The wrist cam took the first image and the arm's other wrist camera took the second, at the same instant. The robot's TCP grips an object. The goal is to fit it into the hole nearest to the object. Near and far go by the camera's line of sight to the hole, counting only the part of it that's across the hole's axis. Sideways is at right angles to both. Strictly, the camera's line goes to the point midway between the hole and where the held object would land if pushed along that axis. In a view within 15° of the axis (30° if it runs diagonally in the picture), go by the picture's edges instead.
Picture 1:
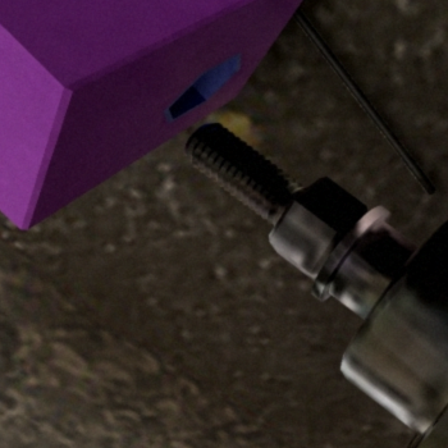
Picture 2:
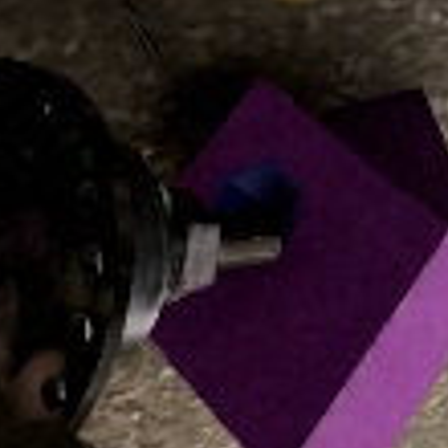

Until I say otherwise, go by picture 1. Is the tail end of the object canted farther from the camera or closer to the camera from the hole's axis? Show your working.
If it were straight, the object would be seen about 80° from end-on
It's seen about 63° from end-on
Its tail end leans 80 - 63 = 17° closer to the camera, so its leading end points farther from the camera
So: Closer
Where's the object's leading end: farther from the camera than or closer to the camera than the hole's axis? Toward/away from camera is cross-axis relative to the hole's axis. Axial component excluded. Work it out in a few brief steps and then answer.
Picture 1: leading end at (200,139), hole at (204,88)
Picture 2: leading end at (264,237), hole at (255,209)
Let g be the gap along the axis, d the offset away from picture 1's camera, and s the offset to the right in picture 1
s ≈ -5.9 mm
In picture 1 it looks 5.2 mm out along the axis: 0.98 g + 0.22 d + 0.01 s = 5.2
In picture 2 it looks 2.4 mm across the axis (down is positive): -0.9 d + 0.43 s = 2.4
Solving: g = 6.6 mm, d = -5.5 mm
So: Closer
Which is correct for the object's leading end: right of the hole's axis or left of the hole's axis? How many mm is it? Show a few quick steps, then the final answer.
Leading end at (200,139), hole at (204,88)
Gap along the axis ≈ 6.6 mm
Pushed straight in, it lands at (168,106)
Its miss has a component of 39.0 px left
Scale that way ≈ 6.59 px/mm
Offset = 39.0 / 6.59 = 5.9 mm
So: Left, 5.9 mm
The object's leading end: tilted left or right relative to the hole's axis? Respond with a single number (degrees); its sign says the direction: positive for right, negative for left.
-9
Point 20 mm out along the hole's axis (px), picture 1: (292,180)
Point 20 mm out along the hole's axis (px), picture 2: (198,171)
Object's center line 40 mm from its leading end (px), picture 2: (72,252)
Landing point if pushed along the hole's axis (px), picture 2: (282,248)
